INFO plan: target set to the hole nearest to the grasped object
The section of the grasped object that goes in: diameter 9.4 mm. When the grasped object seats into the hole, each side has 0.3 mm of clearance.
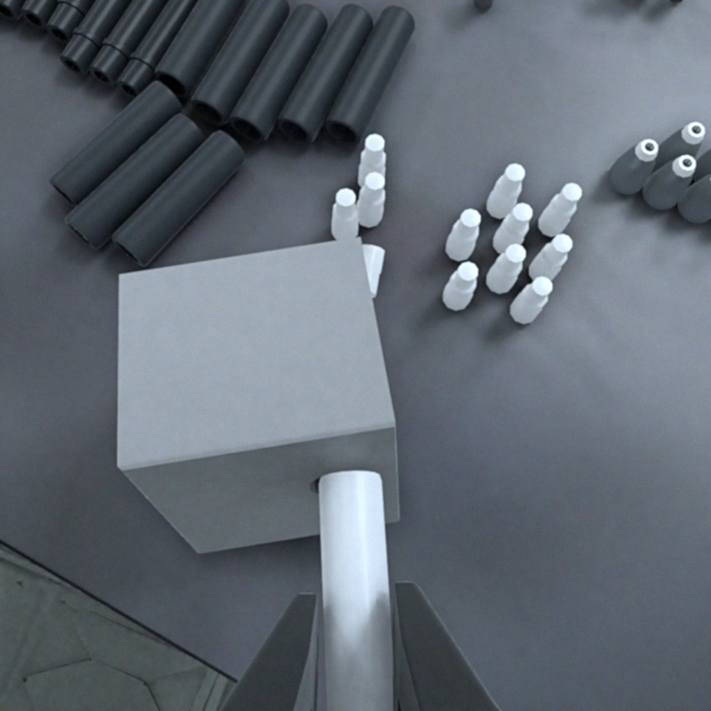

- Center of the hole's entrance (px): [339, 483]
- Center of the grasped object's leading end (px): [350, 477]
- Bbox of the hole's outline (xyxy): [308, 471, 369, 494]
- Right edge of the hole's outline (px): [370, 478]
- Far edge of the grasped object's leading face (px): [351, 483]
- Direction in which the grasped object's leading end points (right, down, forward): [-0.05, -0.94, 0.35]
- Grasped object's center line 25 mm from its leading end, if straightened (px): [376, 650]
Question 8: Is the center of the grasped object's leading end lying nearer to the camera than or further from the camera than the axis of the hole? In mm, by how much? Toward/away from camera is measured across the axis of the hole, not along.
Nearer, 9 mm
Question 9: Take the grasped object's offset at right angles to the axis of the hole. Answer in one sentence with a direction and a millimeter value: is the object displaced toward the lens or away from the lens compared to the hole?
It is displaced 9 mm toward the lens.
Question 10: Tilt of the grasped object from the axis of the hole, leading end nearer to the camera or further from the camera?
Nearer
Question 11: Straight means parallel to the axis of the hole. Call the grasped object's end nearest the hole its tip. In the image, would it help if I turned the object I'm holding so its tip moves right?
No
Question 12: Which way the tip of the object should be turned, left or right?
It should be turned to the left.
